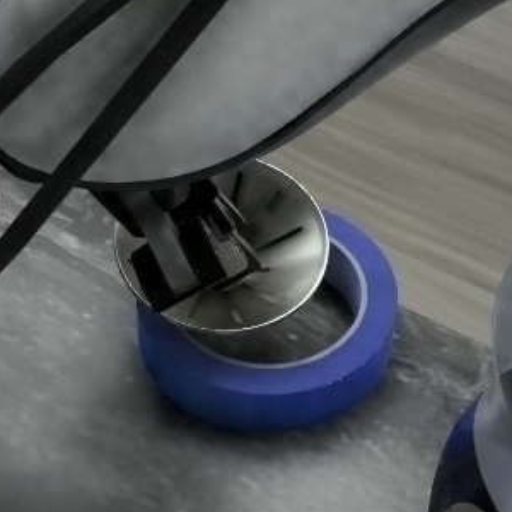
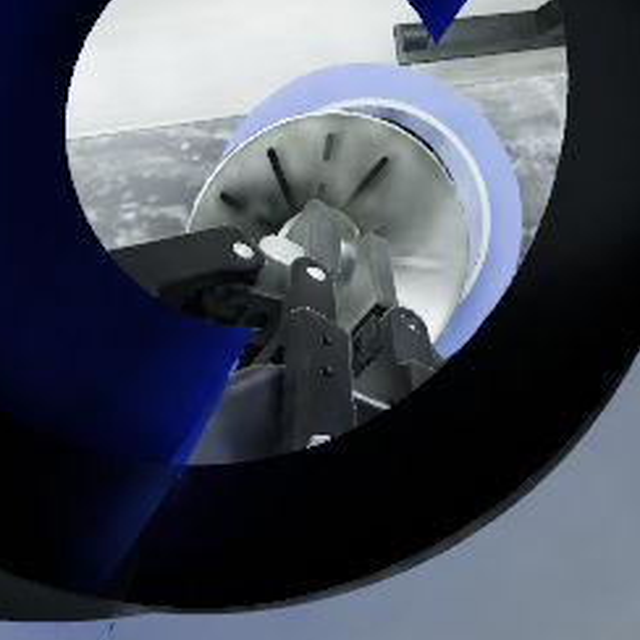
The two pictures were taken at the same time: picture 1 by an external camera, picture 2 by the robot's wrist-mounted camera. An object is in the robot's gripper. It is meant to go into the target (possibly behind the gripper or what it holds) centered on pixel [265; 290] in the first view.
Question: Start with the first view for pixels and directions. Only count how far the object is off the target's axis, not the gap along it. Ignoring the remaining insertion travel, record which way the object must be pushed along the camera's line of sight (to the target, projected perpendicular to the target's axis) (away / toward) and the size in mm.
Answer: Toward, 5.8 mm
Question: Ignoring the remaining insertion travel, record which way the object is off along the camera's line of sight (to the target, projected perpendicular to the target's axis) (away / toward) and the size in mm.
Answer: Away, 5.8 mm
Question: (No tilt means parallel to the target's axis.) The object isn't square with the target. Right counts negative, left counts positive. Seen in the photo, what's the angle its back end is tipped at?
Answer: -3°
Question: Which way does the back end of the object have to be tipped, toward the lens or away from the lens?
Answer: Away from the lens
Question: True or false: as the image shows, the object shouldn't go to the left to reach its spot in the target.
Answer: True
